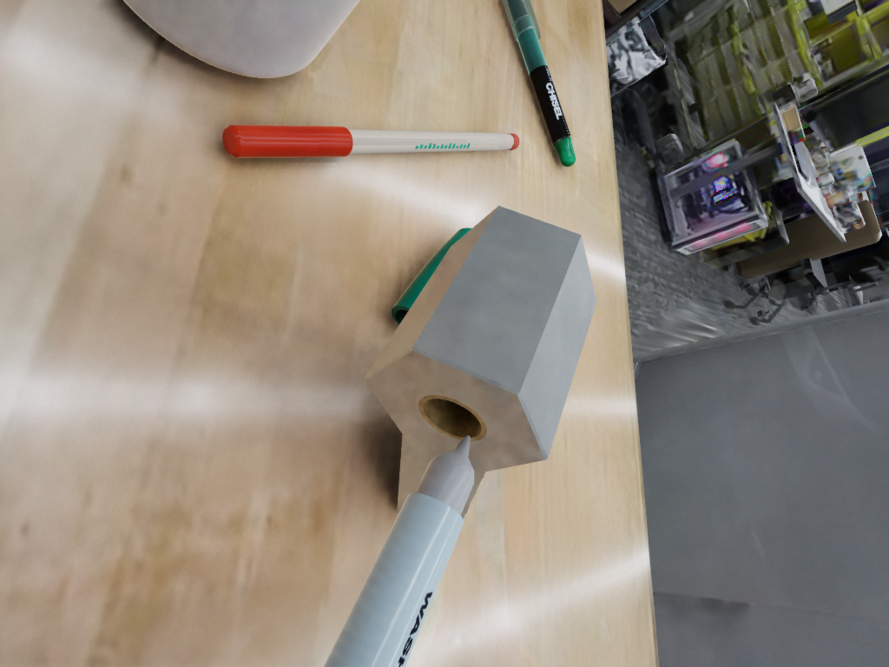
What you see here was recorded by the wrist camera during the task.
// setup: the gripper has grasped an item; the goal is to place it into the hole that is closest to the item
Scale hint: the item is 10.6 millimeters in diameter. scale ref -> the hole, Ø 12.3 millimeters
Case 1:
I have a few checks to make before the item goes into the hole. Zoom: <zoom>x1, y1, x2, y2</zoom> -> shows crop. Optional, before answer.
<zoom>230, 320, 570, 660</zoom>
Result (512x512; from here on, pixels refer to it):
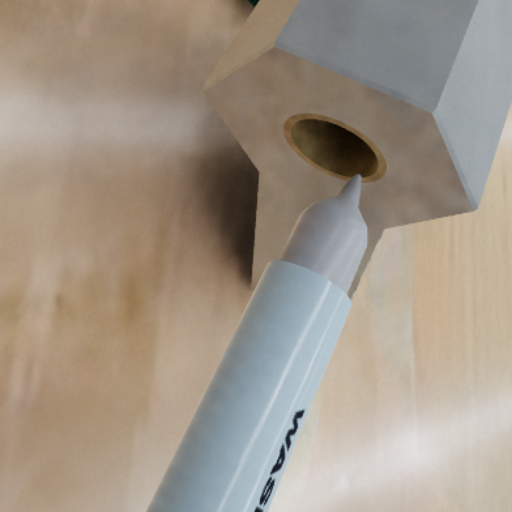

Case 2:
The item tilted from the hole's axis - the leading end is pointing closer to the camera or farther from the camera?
closer

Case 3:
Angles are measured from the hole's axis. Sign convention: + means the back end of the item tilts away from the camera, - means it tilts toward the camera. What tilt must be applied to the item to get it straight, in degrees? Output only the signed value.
-2

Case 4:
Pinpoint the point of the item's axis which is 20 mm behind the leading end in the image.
[288, 329]

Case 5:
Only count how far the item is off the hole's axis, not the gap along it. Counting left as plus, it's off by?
-4.2 mm

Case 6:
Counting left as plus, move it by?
4.2 mm

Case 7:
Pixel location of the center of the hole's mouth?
[333, 149]

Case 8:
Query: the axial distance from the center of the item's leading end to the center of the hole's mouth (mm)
3.0

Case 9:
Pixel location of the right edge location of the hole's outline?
[376, 170]

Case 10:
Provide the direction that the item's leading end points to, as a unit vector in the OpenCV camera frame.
[0.41, -0.71, 0.57]

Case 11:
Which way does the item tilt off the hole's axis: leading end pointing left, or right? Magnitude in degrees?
0°

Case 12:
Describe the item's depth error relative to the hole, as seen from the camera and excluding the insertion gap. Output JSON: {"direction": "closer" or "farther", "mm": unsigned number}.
{"direction": "closer", "mm": 2.2}

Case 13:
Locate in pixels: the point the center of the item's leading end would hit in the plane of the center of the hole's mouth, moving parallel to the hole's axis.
[367, 156]
